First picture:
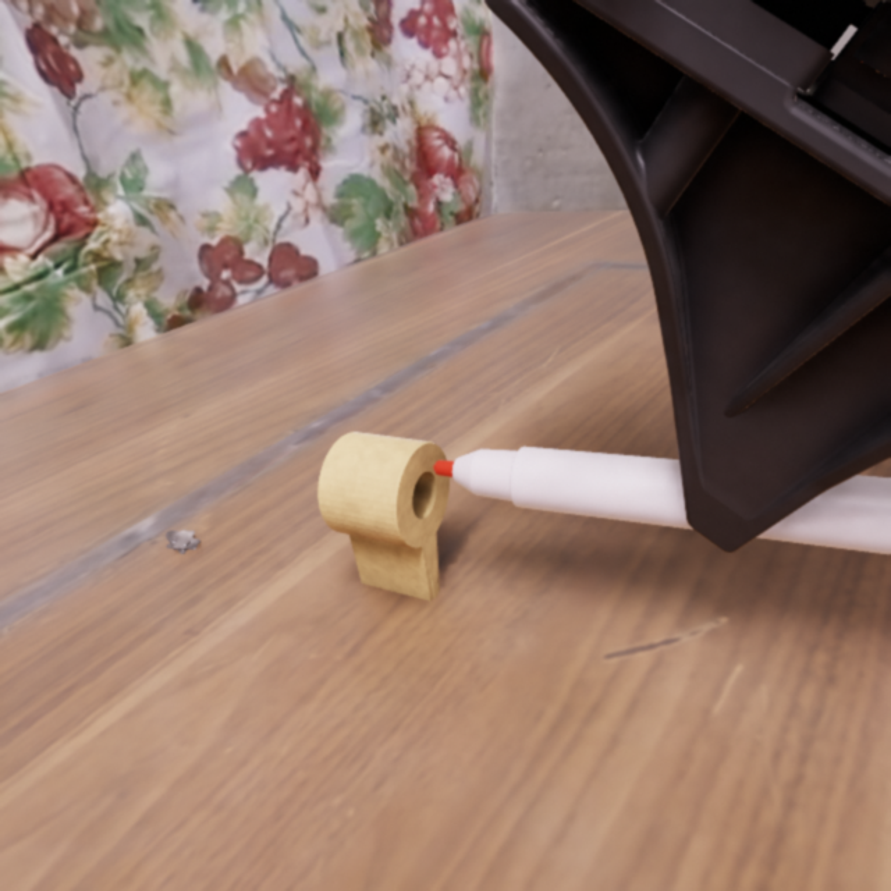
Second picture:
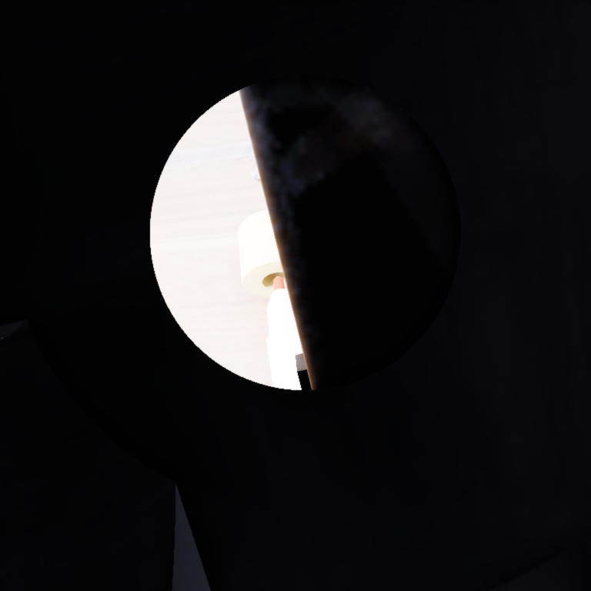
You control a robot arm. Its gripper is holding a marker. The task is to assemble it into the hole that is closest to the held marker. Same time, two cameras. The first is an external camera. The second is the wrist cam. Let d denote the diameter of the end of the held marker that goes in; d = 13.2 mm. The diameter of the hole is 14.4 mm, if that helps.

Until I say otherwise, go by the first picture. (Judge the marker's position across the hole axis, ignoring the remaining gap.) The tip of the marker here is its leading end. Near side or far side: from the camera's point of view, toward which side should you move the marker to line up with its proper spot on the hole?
Far side
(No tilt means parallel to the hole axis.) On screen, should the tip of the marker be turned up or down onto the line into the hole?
up
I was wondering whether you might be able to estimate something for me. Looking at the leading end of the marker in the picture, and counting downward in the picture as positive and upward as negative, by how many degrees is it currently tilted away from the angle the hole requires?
+2°
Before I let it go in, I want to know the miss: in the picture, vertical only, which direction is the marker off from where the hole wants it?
Up
